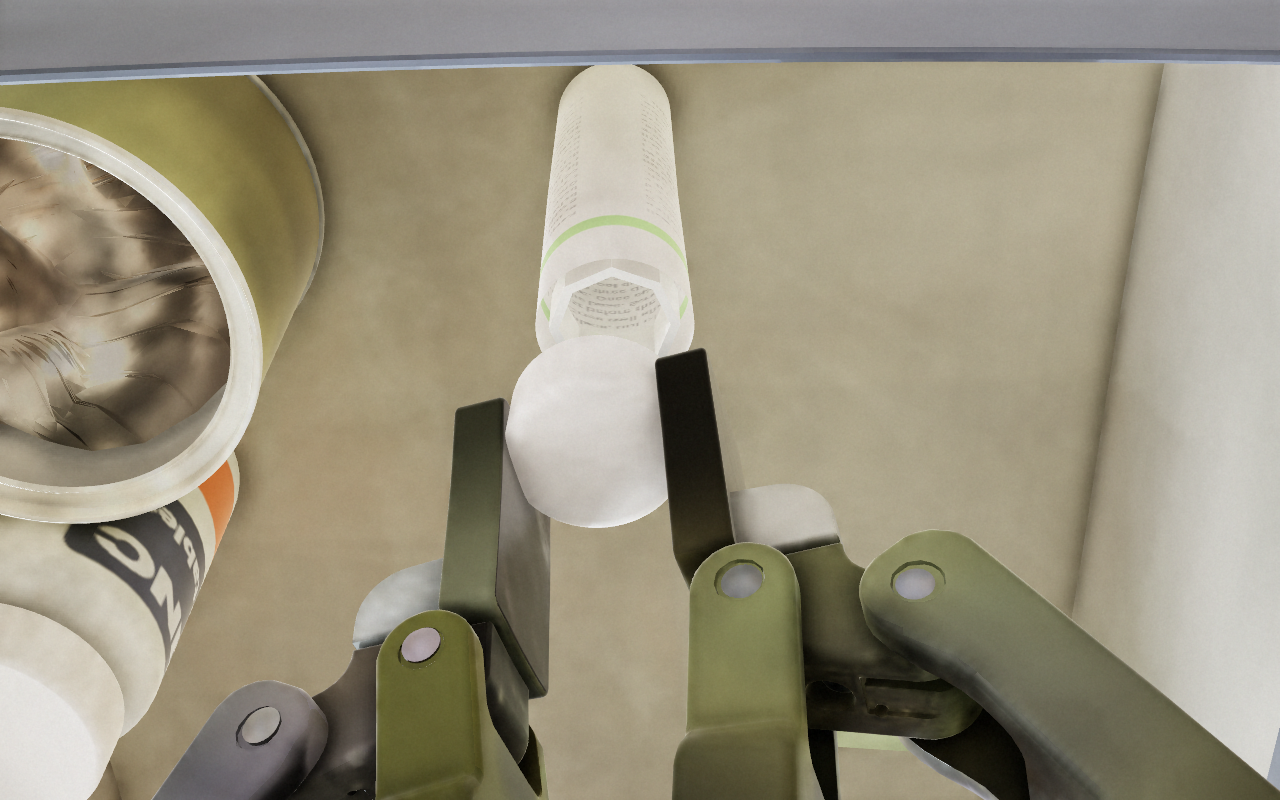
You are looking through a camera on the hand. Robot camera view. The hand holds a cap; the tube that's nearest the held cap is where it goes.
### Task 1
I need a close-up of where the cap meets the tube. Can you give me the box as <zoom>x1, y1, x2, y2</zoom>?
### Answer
<zoom>470, 240, 770, 540</zoom>
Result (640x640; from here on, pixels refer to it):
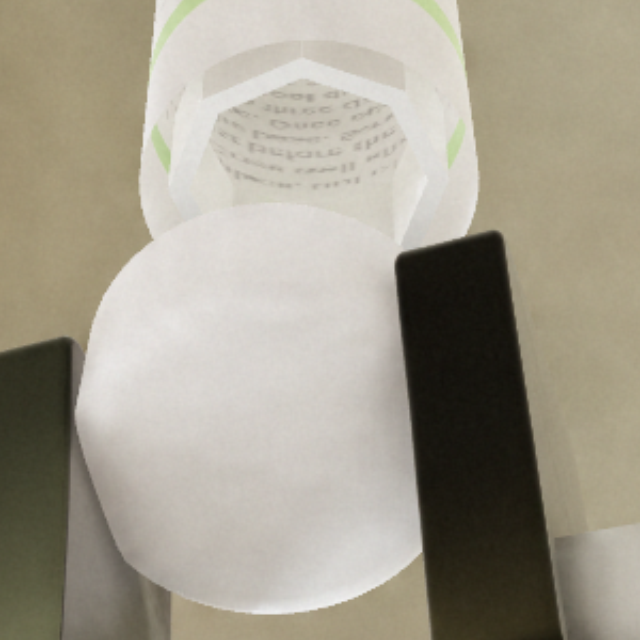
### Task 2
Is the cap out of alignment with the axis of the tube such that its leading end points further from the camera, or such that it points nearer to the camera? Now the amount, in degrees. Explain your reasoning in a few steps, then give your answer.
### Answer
Leading end at (273, 364)
10 mm back along its center line: (268, 434)
If it were straight, that would be at (271, 447)
The difference has a component of 12.4 px nearer to the camera
At about 13.1 px/mm, that's 12.4 / 13.1 = 0.9 mm
Its back end leans asin(0.9 / 10) = 5° that way, so its leading end points further from the camera
Answer: 5° further
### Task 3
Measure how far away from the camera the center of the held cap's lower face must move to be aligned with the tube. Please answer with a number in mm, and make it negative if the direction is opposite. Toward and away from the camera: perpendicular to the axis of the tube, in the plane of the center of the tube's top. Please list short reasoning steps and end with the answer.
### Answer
Leading end at (273, 364), tube at (309, 185)
Gap along the axis ≈ 15.0 mm
Pushed straight on, it lands at (277, 252)
Its miss has a component of 68.0 px further from the camera
Scale that way ≈ 12.37 px/mm
Offset = 68.0 / 12.37 = 5.5 mm
Answer: -5.5
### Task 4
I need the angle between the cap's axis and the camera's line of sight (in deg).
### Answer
27
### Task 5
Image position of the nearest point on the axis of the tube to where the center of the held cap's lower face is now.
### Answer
(307, 294)
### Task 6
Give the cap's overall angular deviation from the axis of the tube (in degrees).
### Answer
6
